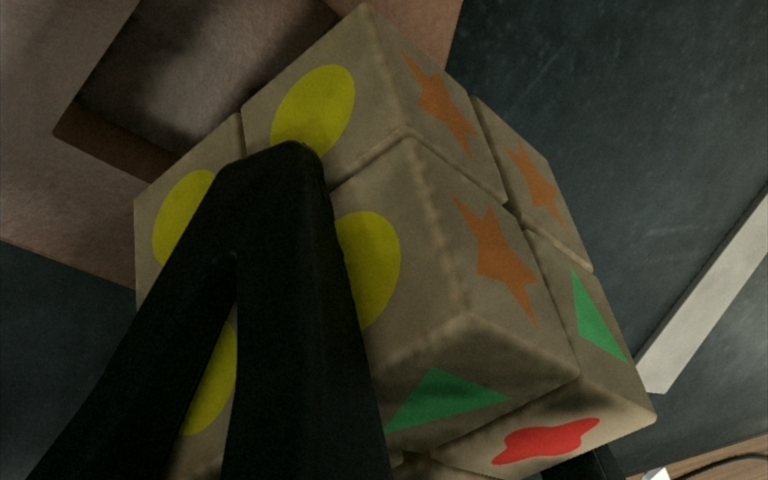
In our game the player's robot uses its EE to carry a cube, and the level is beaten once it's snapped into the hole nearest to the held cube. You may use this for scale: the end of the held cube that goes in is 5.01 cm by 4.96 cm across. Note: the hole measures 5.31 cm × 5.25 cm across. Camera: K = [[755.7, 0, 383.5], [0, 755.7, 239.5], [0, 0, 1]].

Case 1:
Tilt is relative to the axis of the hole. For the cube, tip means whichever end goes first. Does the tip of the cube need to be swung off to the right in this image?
No.
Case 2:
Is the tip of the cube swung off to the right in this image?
Yes.
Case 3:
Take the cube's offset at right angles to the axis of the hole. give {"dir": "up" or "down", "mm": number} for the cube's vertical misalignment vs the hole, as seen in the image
{"dir": "up", "mm": 2.0}
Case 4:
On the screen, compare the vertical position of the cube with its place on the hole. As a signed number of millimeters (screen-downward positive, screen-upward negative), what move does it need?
+2.0 mm
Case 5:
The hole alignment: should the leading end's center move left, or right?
Left
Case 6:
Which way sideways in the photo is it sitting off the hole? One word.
right
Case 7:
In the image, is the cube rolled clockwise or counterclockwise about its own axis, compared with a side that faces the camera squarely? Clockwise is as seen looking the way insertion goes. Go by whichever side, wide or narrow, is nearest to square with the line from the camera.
Counterclockwise
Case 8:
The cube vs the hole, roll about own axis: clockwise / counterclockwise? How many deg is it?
Clockwise, 0.3°
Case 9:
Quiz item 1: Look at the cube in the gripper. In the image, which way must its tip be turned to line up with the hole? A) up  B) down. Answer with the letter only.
B
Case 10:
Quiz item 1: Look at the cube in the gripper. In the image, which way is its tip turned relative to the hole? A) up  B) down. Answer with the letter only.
A
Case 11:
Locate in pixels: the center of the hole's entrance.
(237, 90)
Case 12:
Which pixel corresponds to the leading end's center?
(350, 172)
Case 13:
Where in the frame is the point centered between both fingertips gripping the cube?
(393, 227)
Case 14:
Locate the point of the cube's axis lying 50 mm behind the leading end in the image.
(416, 463)
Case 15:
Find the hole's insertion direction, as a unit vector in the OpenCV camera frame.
[-0.47, -0.52, 0.71]
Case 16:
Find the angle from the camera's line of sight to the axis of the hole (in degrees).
28.9°
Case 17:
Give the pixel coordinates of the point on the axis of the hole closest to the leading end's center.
(323, 190)
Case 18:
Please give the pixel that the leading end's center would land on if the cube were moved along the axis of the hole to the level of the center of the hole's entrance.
(258, 77)
